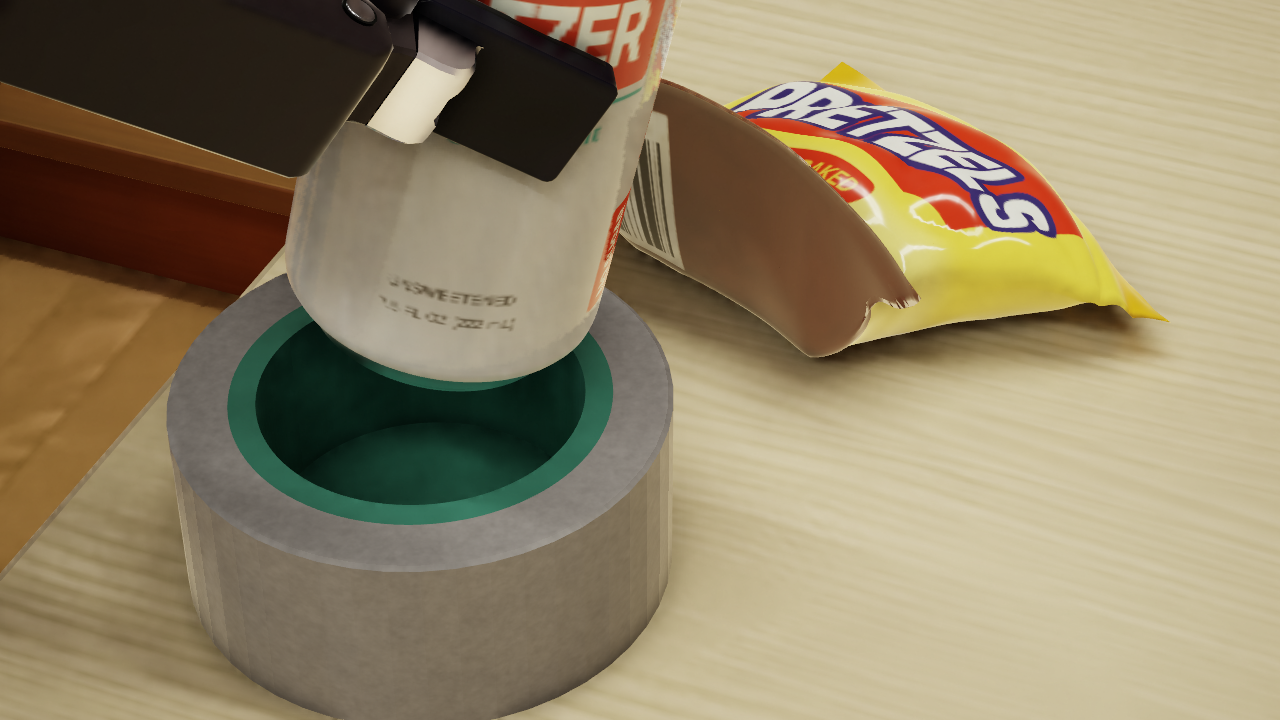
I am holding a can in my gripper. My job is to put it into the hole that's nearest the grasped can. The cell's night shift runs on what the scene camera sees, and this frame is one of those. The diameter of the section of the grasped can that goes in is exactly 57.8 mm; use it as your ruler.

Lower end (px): x=434, y=310
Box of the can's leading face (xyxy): [306, 231, 559, 394]
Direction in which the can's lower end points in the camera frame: [-0.22, 0.76, 0.62]
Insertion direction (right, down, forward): [0.00, 0.77, 0.64]
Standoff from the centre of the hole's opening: 1.37 cm
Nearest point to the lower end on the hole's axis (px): x=417, y=335
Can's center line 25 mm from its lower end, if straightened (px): x=427, y=200
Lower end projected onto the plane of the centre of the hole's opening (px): x=438, y=367

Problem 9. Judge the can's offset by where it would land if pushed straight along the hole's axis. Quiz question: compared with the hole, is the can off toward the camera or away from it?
Away from it

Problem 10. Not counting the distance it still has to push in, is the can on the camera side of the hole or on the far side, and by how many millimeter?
On the far side, 6.9 mm.

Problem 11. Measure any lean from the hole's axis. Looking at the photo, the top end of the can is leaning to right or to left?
right
